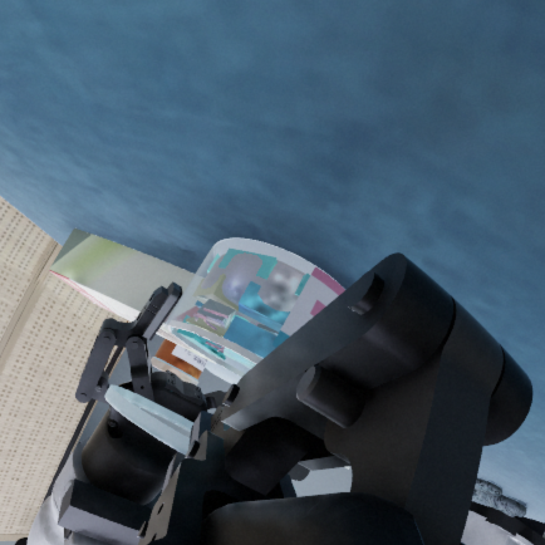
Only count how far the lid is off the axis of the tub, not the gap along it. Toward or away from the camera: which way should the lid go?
Away from the camera
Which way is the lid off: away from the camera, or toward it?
toward
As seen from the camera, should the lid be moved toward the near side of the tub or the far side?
far
